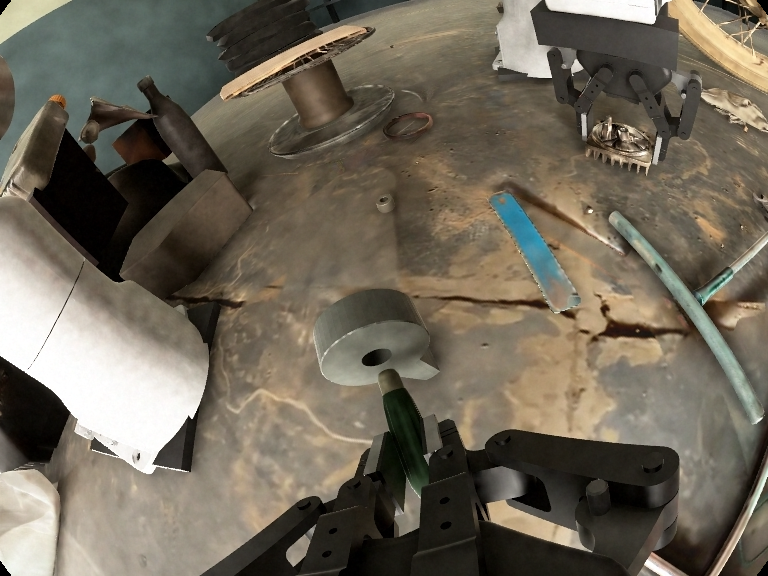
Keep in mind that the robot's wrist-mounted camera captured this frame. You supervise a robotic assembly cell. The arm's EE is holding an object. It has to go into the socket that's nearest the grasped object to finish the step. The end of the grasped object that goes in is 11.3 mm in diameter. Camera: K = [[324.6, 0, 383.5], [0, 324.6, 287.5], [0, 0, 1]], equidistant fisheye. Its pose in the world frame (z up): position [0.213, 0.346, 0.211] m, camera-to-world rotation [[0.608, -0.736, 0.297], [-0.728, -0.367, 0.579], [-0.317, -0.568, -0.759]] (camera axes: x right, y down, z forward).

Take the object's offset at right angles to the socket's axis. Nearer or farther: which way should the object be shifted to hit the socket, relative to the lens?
Nearer

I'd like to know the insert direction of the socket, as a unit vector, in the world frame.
[0.53, 0.85, 0.00]

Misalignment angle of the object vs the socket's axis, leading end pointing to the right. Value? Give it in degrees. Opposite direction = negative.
0
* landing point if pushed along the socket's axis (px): [381, 358]
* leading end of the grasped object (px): [385, 370]
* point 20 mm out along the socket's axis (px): [389, 392]
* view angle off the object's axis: 71°
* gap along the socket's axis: 8 mm
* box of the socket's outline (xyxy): [361, 348, 391, 366]

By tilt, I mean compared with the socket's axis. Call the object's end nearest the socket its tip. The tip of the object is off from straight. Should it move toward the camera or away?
away
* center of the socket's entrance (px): [376, 357]

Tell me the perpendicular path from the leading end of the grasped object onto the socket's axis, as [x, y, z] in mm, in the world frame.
[-1.4, 0.9, 2.3]
